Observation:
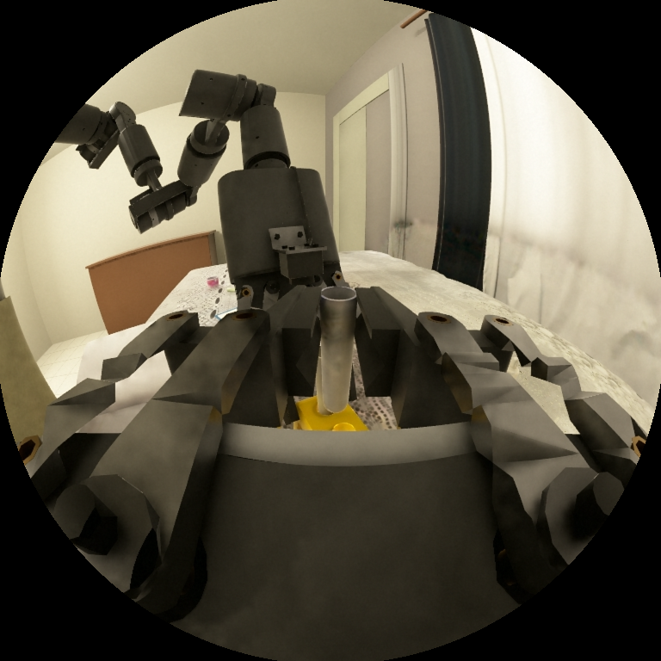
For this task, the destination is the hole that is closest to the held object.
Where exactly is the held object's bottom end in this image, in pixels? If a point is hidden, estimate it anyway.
(335,406)
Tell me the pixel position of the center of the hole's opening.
(344,431)
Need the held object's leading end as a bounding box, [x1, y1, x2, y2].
[324, 398, 345, 414]
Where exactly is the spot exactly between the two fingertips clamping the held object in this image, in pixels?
(338,310)
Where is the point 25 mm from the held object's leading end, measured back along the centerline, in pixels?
(336,378)
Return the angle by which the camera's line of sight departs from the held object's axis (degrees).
39
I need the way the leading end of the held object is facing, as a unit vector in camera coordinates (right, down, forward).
[-0.01, 0.85, 0.53]
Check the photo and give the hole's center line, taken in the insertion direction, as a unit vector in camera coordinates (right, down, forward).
[0.00, 0.88, 0.48]
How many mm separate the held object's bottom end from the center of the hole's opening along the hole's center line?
28 mm
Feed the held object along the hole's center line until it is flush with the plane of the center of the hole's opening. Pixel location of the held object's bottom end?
(334,431)
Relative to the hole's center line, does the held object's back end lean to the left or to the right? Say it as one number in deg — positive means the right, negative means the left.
1
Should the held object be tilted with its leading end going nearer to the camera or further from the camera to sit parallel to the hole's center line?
Nearer
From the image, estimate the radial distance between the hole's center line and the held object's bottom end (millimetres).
7
